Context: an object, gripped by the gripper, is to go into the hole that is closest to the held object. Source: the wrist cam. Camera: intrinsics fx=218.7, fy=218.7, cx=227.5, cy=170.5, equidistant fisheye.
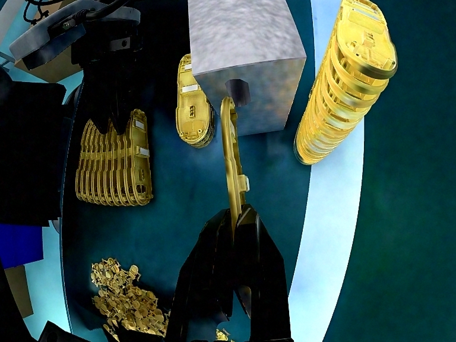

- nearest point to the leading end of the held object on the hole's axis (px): (240, 97)
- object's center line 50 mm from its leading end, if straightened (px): (240, 191)
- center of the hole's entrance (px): (239, 94)

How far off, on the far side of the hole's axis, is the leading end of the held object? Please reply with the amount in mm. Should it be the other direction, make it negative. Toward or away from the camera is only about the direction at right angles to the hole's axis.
1.7
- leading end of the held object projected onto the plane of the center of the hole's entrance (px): (227, 97)
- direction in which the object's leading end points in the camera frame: [-0.11, -0.99, 0.09]

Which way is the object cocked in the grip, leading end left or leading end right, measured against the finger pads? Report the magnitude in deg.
0 deg
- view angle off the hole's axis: 65 deg
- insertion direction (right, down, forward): [-0.12, -0.99, 0.10]
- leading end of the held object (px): (228, 100)
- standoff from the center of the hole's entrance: 1.9 mm
